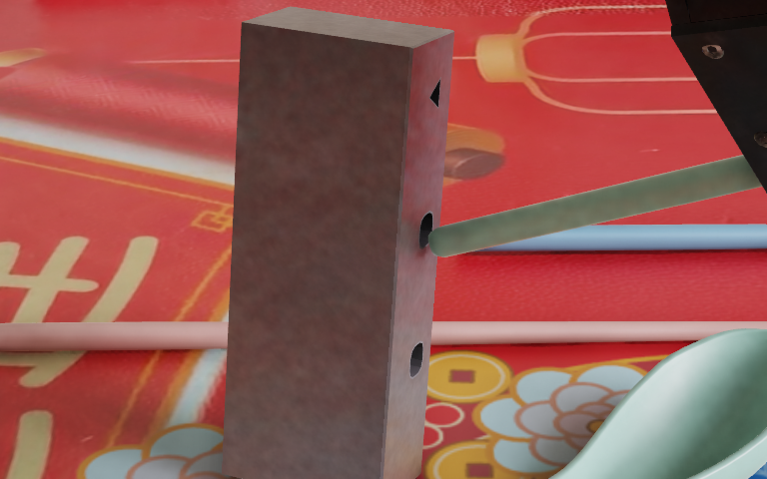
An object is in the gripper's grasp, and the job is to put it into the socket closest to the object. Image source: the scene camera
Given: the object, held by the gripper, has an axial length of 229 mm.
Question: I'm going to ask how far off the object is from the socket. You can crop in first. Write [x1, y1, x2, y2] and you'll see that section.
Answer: [360, 130, 550, 320]
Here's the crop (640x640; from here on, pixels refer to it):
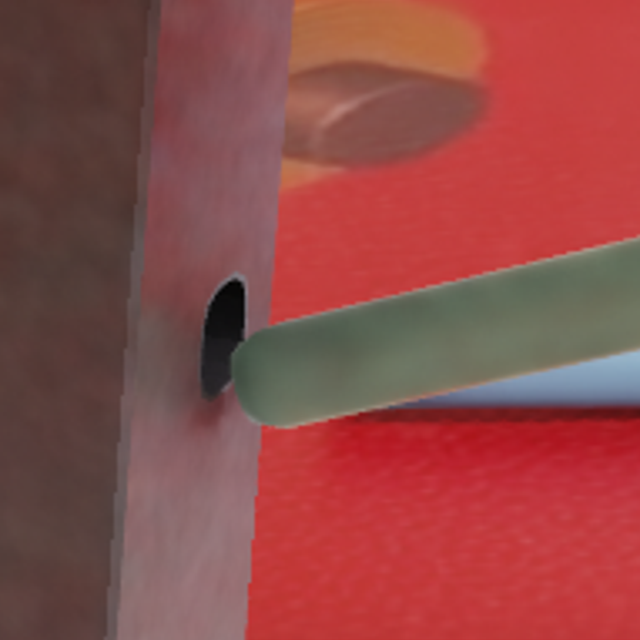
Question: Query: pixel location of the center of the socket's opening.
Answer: [223, 336]
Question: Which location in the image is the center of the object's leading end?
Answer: [253, 382]
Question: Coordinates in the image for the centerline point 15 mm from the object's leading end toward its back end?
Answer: [443, 338]
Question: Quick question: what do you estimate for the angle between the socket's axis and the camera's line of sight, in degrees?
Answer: 69.9
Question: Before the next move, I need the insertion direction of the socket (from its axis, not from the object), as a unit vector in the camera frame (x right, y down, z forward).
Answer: [-0.92, -0.17, 0.36]
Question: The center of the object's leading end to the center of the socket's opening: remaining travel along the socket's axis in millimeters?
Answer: 2.6 mm
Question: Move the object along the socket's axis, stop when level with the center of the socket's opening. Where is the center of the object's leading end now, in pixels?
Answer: [211, 374]
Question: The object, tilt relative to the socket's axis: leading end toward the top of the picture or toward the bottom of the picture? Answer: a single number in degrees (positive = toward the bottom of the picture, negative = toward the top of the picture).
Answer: 17.2
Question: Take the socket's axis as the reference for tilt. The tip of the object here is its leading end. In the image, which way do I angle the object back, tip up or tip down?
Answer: Tip up
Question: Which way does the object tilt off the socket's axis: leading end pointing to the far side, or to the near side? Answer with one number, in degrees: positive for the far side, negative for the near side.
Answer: 25.3
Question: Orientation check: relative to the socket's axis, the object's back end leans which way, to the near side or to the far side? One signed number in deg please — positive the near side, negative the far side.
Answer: 25.3
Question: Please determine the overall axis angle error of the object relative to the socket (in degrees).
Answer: 30.3
